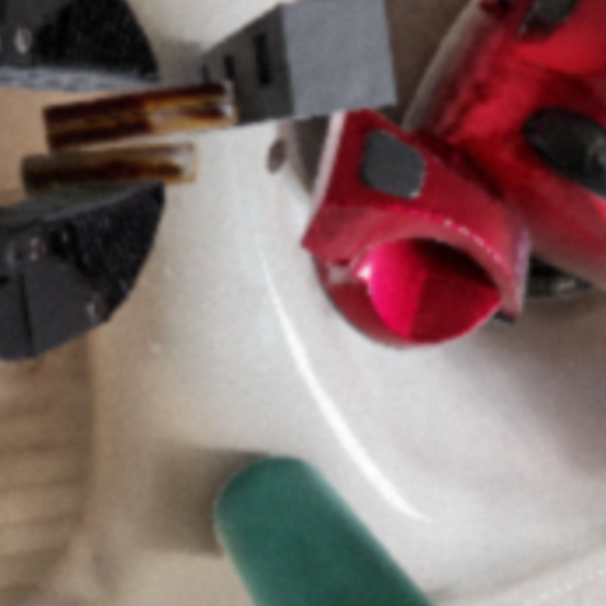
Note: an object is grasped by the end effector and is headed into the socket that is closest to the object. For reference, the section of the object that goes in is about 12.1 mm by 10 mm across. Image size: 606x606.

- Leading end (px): (232, 103)
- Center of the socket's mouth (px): (230, 74)
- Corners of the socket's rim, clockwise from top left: (223, 54), (232, 49), (237, 95), (228, 98)
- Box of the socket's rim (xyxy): [223, 49, 237, 98]
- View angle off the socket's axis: 75.8°
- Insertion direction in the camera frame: [0.89, -0.18, 0.41]
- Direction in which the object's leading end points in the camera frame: [0.90, -0.17, 0.41]
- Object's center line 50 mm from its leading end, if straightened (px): (58, 130)
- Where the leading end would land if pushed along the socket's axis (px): (240, 102)
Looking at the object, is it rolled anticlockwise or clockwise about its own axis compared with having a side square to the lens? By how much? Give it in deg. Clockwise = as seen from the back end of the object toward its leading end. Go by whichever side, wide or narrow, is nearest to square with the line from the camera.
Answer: Unclear from this view: probably between 3.0° clockwise and 36.0° anticlockwise. A closer look or another angle would help.
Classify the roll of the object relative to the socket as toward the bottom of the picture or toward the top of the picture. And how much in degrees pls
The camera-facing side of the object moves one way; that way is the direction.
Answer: Unclear from this view: somewhere between 19.0° up and 20.0° down. I'd look again from closer, or from another side.
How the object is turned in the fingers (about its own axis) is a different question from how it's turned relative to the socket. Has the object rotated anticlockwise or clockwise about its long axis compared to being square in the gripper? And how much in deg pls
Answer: Can't tell exactly from this view: somewhere between 3.0° clockwise and 36.0° anticlockwise. A closer look or another angle would help.
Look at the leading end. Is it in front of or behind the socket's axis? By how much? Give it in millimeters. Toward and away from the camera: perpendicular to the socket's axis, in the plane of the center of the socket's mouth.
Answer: Hard to tell from this view: probably between 19.0 mm in front and 1.0 mm in front. I'd look again from closer, or from another side.
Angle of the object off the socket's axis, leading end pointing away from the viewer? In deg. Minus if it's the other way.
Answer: -0.6
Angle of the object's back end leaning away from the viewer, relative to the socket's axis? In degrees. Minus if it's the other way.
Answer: 0.6
